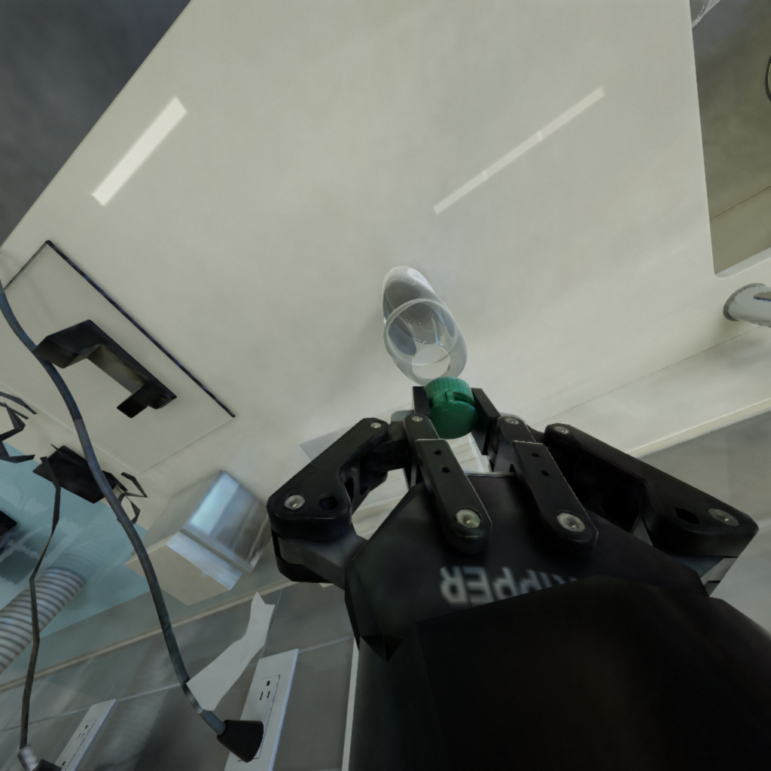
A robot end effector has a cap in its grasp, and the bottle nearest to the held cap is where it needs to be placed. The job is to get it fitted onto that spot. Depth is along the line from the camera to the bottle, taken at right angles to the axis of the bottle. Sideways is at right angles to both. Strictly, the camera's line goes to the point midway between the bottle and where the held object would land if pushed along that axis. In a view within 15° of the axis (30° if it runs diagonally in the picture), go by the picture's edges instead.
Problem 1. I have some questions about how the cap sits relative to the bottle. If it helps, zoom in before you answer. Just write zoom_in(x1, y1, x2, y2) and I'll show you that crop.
zoom_in(390, 310, 530, 450)
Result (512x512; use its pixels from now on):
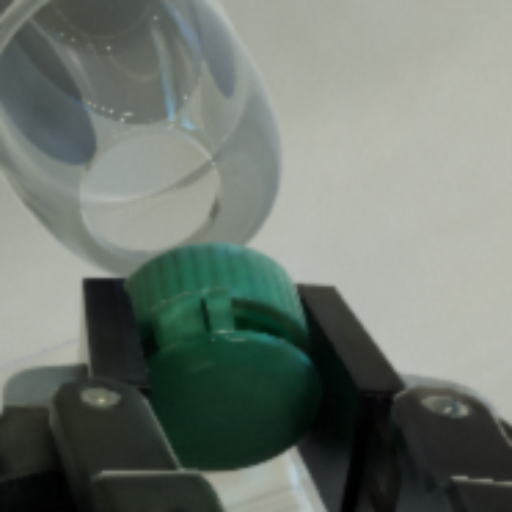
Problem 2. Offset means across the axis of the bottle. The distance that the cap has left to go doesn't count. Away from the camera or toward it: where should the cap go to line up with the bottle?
Toward it
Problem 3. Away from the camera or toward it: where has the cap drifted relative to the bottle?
Away from it
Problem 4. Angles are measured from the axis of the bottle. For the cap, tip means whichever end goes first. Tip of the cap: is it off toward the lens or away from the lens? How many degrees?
Toward the lens, 10°
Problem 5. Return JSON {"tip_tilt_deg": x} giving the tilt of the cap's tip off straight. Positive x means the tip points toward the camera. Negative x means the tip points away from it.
{"tip_tilt_deg": 10}
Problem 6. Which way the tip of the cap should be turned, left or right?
It should be turned to the left.
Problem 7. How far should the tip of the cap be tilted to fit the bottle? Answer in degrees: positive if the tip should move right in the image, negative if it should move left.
-4°
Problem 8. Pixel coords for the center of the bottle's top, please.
[147, 189]
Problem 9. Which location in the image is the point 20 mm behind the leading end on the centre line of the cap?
[221, 406]
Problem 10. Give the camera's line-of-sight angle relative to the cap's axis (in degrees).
42 degrees
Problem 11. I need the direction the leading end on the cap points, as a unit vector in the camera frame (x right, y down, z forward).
[0.03, -0.63, 0.77]
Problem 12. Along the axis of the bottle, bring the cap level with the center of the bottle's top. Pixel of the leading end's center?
[185, 260]
